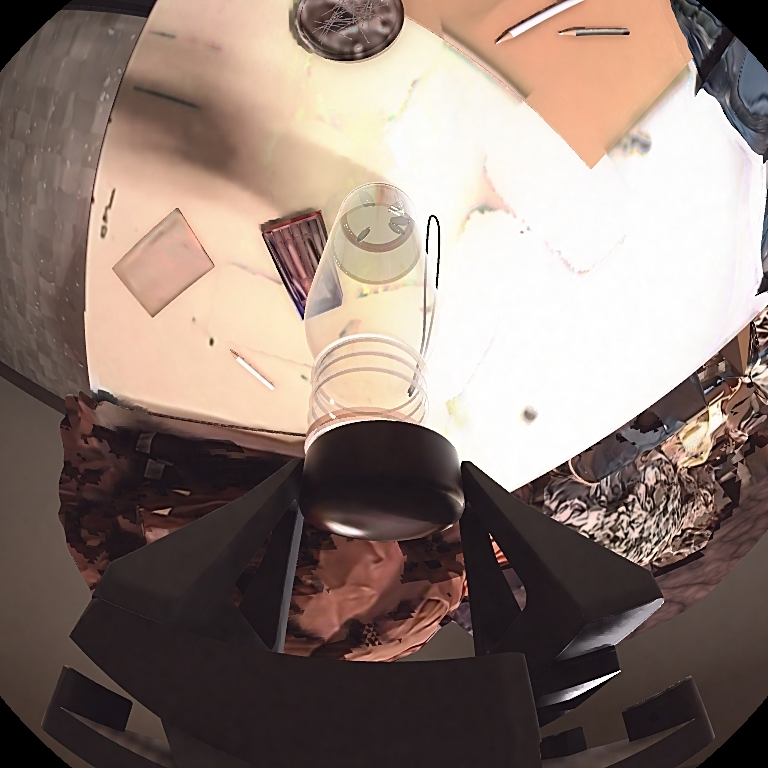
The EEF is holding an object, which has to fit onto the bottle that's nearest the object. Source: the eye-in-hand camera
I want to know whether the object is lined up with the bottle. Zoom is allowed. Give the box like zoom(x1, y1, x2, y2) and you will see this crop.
zoom(230, 330, 480, 580)
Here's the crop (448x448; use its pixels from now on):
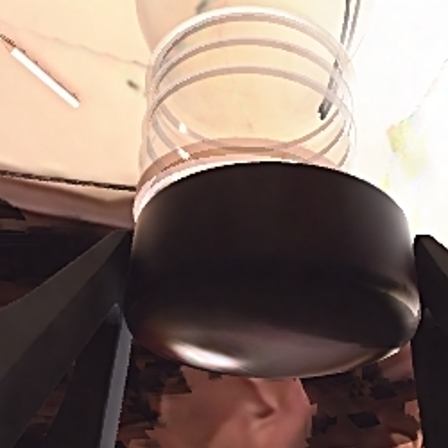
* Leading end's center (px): [272, 242]
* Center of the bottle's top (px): [245, 226]
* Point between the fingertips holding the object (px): [272, 258]
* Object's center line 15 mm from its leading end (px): [271, 312]
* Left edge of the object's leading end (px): [137, 236]
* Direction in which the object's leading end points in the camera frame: [0.01, -0.73, 0.69]
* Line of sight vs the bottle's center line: 59°
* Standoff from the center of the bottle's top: 5.3 mm
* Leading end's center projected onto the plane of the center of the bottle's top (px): [272, 219]
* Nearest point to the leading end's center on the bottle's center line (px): [244, 248]
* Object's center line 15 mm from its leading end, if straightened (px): [272, 312]
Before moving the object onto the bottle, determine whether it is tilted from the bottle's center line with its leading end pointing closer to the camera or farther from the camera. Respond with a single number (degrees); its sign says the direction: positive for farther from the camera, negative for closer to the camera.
0
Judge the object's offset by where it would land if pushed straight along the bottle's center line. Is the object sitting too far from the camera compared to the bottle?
No
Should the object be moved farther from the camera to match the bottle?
Yes
